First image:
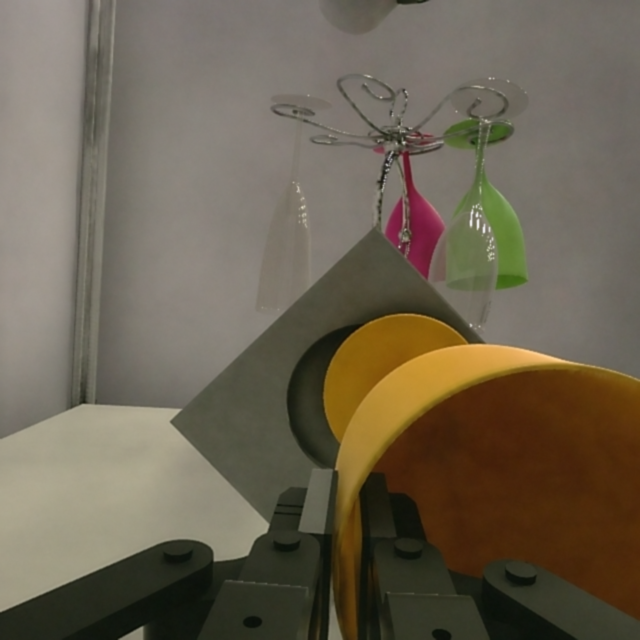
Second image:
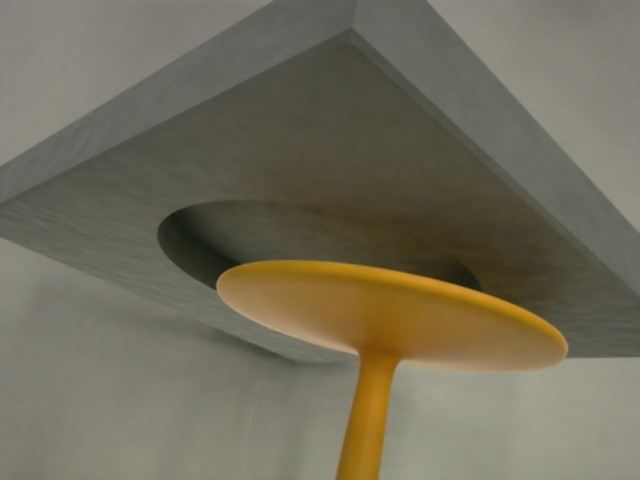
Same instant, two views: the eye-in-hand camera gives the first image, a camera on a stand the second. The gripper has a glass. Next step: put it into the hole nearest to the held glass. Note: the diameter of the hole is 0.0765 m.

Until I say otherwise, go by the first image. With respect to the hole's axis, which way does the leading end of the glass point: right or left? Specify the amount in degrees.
right, 1°
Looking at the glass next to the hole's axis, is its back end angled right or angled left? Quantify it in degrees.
left, 1°
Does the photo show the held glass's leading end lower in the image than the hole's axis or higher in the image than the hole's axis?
higher
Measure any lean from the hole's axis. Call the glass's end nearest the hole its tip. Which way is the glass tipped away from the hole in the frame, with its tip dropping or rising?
rising
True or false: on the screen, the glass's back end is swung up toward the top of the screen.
False
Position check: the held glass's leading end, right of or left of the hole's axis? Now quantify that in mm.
right, 17.3 mm
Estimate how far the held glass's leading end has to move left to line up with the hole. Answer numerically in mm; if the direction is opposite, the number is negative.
17.3
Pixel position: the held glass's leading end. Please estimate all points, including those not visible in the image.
(404, 394)
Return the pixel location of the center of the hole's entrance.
(365, 402)
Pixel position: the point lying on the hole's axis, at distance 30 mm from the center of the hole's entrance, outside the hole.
(373, 414)
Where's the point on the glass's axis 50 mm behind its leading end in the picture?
(426, 421)
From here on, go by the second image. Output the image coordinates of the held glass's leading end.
(385, 319)
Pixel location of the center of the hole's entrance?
(317, 278)
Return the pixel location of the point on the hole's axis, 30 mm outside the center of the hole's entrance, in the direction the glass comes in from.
(289, 404)
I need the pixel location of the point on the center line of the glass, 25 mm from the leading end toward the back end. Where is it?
(365, 435)
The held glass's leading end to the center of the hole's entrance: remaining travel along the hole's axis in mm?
8.5 mm
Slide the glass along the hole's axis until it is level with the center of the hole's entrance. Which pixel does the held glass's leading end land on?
(391, 284)
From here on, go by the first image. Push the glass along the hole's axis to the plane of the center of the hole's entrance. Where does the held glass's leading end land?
(401, 391)
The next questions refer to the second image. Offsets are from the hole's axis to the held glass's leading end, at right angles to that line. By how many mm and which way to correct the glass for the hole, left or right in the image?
17.2 mm left
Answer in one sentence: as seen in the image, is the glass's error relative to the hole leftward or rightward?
Its error is rightward.
